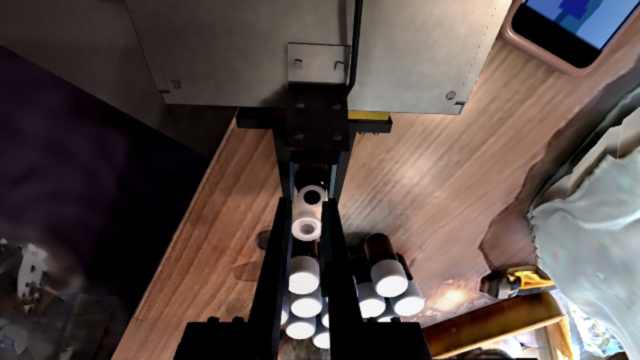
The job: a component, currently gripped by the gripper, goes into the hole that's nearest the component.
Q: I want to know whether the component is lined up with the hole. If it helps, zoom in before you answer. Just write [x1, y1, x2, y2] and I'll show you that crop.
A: [260, 150, 360, 250]
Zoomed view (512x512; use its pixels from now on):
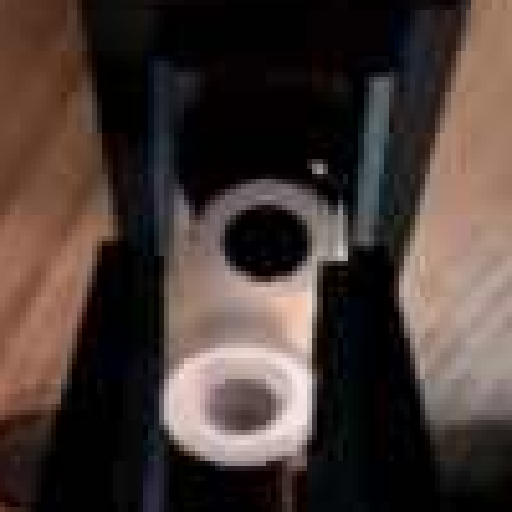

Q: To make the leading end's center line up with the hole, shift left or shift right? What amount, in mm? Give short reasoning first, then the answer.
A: Leading end at (242, 331), hole at (266, 243)
Gap along the axis ≈ 22.3 mm
Pushed straight in, it lands at (242, 226)
Its miss has a component of 23.8 px left
Scale that way ≈ 7.85 px/mm
Offset = 23.8 / 7.85 = 3.0 mm
So: Right, 3.0 mm

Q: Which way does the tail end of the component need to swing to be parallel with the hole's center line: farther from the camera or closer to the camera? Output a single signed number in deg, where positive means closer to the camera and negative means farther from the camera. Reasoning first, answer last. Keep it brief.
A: Leading end at (242, 331)
10 mm back along its center line: (241, 391)
If it were straight, that would be at (241, 387)
The difference has a component of 4.6 px farther from the camera
At about 7.46 px/mm, that's 4.6 / 7.46 = 0.6 mm
Its tail end leans asin(0.6 / 10) = 3° that way, so its leading end points closer to the camera
So: +3

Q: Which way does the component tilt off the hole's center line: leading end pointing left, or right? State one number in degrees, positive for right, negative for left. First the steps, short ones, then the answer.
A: Leading end at (242, 331)
10 mm back along its center line: (241, 391)
If it were straight, that would be at (241, 387)
The difference has a component of 0.9 px left
At about 9.41 px/mm, that's 0.9 / 9.41 = 0.1 mm
Its tail end leans asin(0.1 / 10) = 1° that way, so its leading end points right
So: +1

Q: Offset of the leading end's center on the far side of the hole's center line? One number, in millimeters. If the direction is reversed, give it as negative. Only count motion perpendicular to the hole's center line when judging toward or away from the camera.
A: -2.5

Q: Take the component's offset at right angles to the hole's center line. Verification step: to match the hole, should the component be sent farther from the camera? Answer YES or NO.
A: YES
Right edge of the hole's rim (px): (309, 242)
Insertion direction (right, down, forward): [-0.04, -0.48, 0.88]
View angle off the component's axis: 40°
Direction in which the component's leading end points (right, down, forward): [-0.03, -0.53, 0.85]
